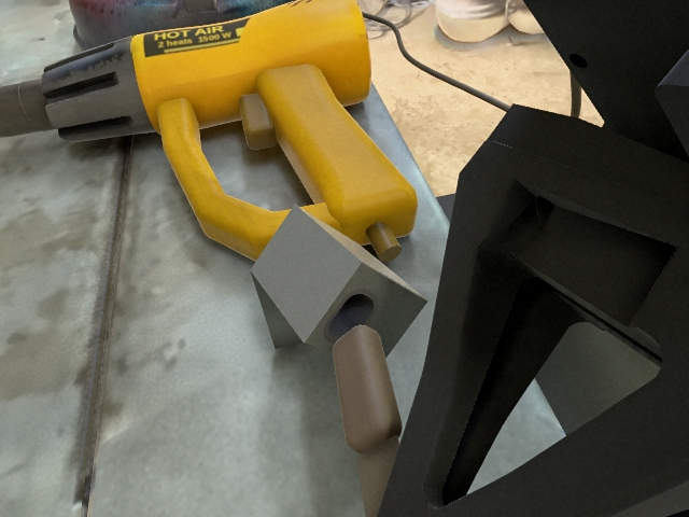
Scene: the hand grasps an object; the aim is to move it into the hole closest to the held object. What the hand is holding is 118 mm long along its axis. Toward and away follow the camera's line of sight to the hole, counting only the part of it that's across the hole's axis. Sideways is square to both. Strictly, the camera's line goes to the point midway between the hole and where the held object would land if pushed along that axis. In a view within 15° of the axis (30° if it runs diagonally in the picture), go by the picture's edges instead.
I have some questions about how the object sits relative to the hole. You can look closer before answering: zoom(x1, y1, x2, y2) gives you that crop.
zoom(240, 170, 550, 480)
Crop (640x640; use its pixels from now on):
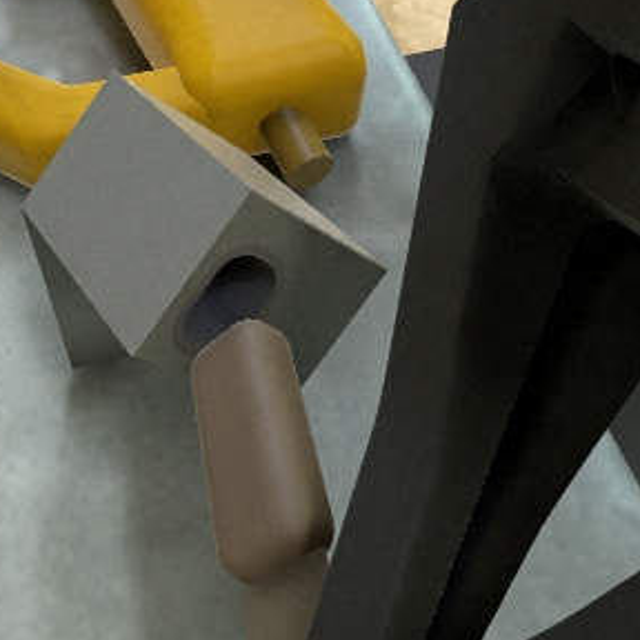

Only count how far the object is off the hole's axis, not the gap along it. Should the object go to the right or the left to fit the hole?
It should go to the right.

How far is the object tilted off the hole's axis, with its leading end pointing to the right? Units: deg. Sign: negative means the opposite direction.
+24
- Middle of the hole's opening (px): [229, 304]
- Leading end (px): [236, 341]
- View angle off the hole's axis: 48°
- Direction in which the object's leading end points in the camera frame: [-0.14, -0.65, 0.75]
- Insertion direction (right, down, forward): [-0.50, -0.45, 0.74]
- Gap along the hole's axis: 7.0 mm
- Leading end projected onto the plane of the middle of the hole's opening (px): [211, 313]
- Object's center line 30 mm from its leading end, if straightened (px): [372, 492]
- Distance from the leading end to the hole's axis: 3.2 mm
